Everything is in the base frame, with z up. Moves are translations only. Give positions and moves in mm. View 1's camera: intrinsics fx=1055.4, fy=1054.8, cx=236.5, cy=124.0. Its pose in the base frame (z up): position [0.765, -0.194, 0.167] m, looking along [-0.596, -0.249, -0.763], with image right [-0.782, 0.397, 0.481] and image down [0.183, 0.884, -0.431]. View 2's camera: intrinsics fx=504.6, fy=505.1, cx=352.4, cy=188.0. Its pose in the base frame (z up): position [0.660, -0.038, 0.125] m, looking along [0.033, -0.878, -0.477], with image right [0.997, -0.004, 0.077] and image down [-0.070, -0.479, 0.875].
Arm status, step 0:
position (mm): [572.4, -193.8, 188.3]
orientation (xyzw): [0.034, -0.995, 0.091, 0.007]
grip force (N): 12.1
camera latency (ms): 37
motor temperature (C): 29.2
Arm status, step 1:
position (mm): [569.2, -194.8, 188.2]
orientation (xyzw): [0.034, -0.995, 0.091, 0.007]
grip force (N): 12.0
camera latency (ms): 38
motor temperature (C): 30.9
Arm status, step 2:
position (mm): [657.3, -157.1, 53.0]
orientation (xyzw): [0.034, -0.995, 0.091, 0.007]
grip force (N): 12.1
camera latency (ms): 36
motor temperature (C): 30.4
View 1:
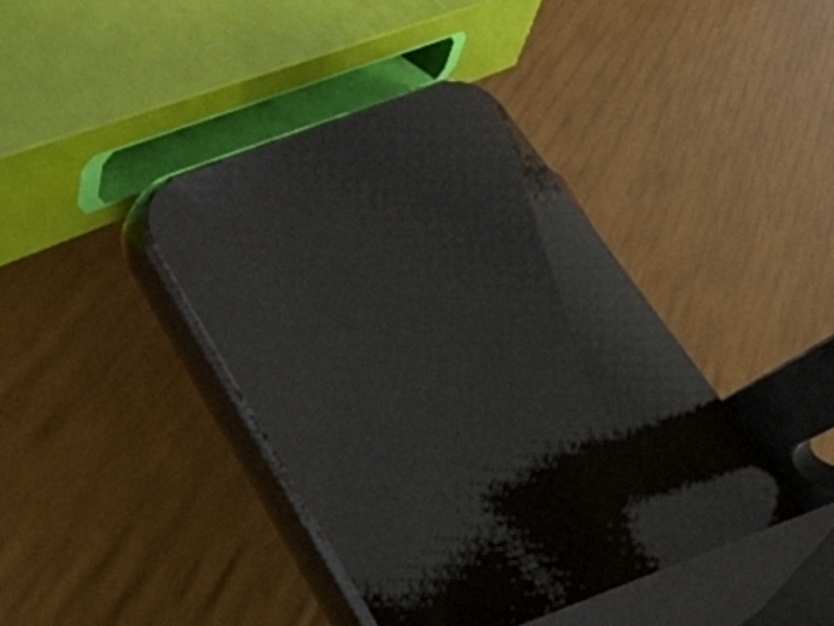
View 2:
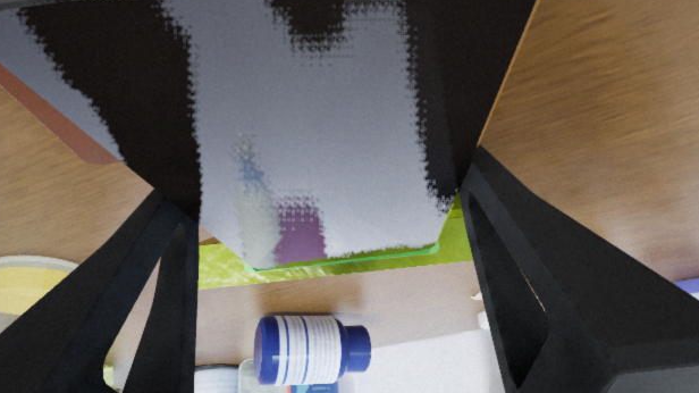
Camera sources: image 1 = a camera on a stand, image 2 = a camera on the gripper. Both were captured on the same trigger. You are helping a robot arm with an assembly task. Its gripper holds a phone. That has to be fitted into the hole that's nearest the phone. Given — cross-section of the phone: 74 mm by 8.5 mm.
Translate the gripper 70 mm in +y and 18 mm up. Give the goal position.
[657.3, -87.1, 71.0]
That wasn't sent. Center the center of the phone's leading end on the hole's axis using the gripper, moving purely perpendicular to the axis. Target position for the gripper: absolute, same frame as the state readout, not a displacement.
[655.4, -157.7, 53.7]
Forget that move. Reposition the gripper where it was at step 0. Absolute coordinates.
[572.4, -193.8, 188.3]
